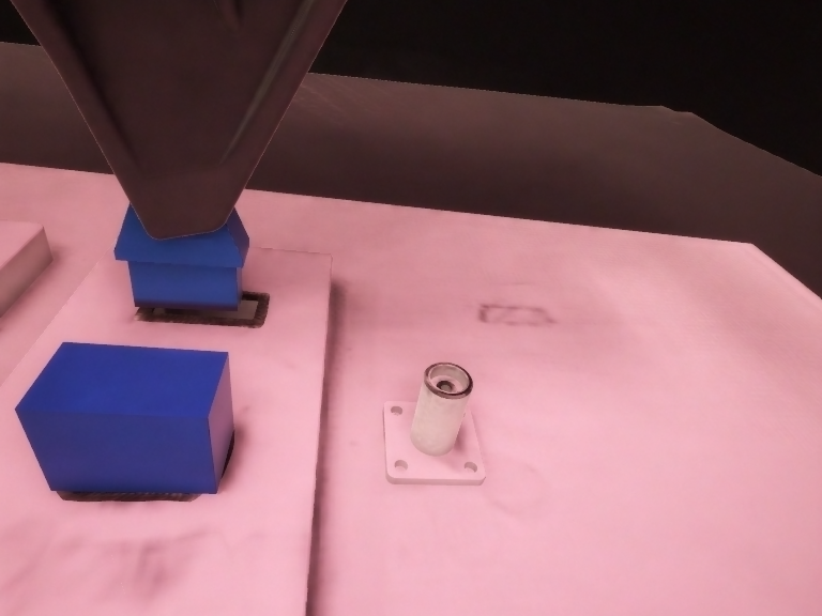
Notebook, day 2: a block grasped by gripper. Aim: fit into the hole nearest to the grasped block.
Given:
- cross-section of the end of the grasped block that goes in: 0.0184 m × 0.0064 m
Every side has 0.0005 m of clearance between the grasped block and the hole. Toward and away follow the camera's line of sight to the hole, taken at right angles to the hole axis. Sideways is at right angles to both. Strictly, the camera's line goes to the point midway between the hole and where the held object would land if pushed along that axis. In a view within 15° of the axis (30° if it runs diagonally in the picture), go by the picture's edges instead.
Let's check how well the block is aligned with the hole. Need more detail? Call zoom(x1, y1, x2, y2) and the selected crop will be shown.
zoom(60, 200, 300, 440)
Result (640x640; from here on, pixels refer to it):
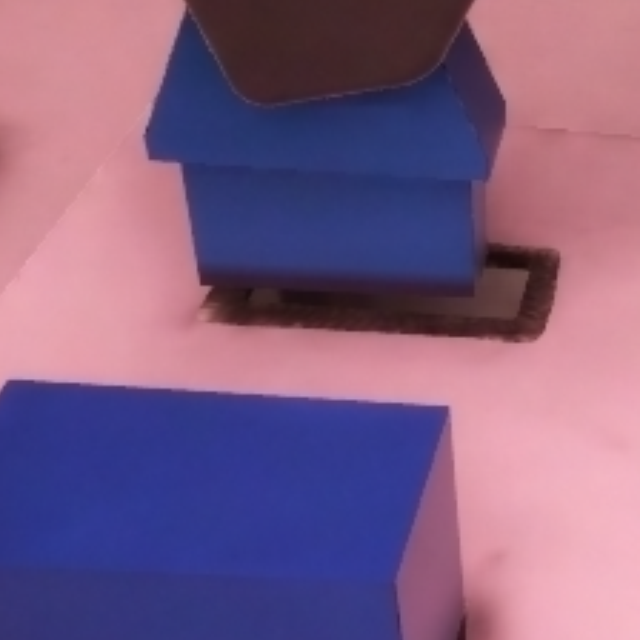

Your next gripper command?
Tilt the block's top 5° to the near side, pivoting on its bottom. Turn it 3° clockwise, as seen from its top. Move the block 3 mm right and 1 mm to the far side. Then push it straight in.

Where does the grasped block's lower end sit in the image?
[350, 268]

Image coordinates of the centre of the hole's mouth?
[393, 281]

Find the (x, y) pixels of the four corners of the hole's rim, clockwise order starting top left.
[272, 242], [532, 262], [517, 320], [240, 301]

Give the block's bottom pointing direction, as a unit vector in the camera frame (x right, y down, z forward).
[-0.15, 0.85, 0.51]

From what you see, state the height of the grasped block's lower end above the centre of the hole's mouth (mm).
2 mm

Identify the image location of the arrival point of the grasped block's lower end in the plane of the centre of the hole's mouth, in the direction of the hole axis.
[353, 294]

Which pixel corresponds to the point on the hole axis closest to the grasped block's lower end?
[390, 255]
